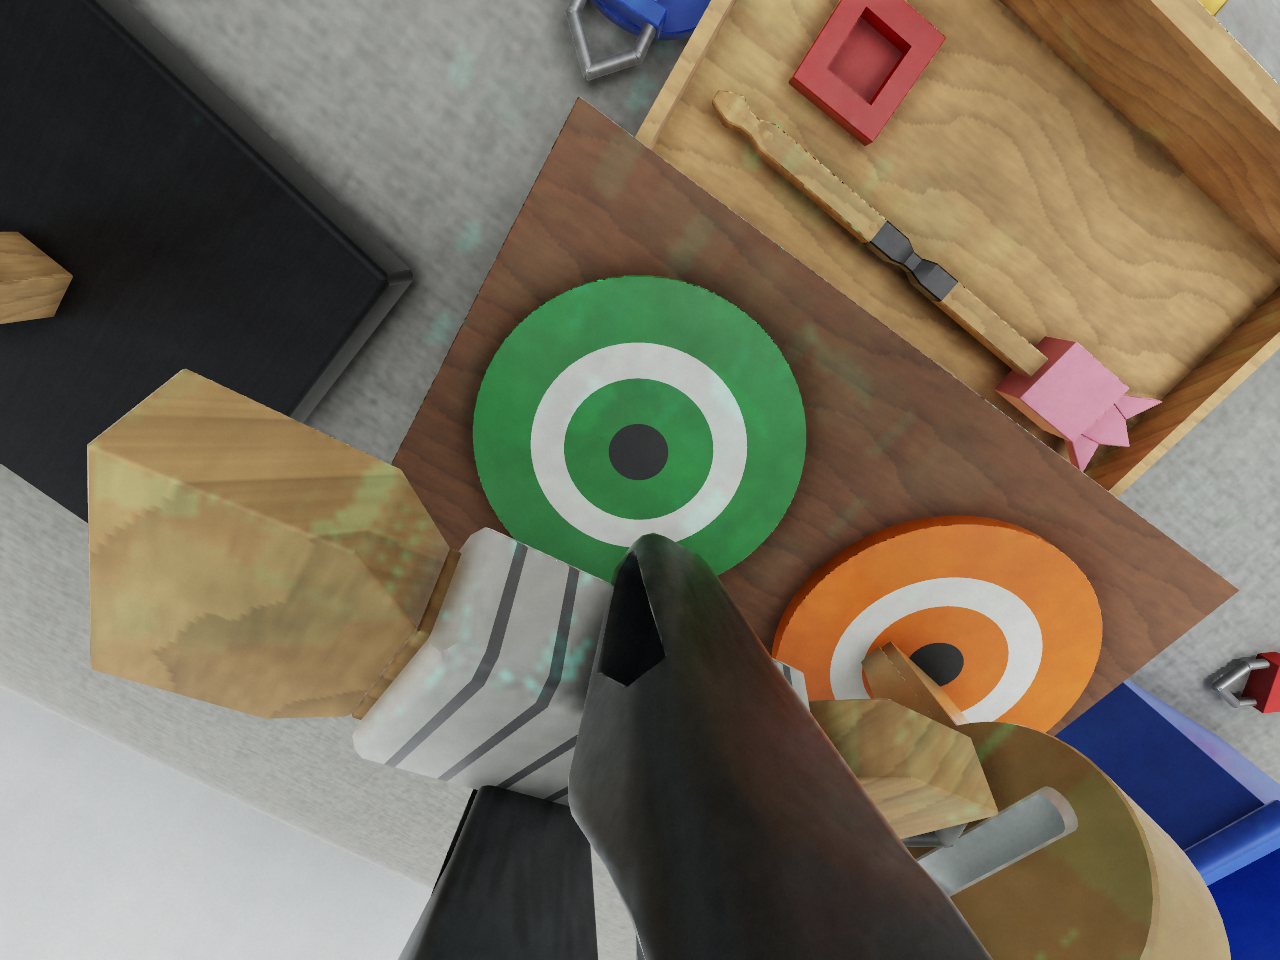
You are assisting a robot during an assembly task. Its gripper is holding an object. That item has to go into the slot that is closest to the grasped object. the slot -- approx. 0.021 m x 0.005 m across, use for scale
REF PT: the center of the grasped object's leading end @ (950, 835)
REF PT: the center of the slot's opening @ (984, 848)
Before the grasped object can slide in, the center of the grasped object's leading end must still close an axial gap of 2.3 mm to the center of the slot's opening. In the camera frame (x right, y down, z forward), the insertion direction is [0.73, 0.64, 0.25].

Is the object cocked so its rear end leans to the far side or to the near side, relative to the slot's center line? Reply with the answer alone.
near side
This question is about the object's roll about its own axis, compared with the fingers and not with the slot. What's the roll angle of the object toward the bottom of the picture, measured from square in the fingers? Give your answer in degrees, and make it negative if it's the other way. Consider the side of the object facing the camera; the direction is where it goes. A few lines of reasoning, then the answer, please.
Across its leading end, its midline runs from (946, 823) to (955, 849)
Square in the fingers, that would run from (944, 824) to (957, 847)
So it's rolled about 18° toward the bottom of the picture
=> 18
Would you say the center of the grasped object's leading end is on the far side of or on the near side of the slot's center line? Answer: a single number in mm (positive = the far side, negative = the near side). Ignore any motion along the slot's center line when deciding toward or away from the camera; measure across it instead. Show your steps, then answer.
Leading end at (950, 835), slot at (984, 848)
Gap along the axis ≈ 2.3 mm
Pushed straight in, it lands at (961, 844)
Its miss has a component of 22.0 px to the far side
Scale that way ≈ 8.34 px/mm
Offset = 22.0 / 8.34 = 2.6 mm
=> 2.6
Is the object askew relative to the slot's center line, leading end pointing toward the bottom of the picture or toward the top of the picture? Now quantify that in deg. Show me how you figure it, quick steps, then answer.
Leading end at (950, 835)
50 mm back along its center line: (642, 724)
If it were straight, that would be at (684, 620)
The difference has a component of 103.7 px toward the bottom of the picture
At about 9.67 px/mm, that's 103.7 / 9.67 = 10.7 mm
Its rear end leans asin(10.7 / 50) = 12° that way, so its leading end points toward the top of the picture
=> 12° up
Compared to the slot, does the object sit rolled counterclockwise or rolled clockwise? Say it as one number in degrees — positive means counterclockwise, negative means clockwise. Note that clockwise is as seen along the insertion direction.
-17
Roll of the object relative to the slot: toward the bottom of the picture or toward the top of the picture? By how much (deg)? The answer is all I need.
17° down
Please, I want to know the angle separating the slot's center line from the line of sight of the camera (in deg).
33
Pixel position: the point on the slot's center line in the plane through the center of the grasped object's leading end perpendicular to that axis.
(973, 840)
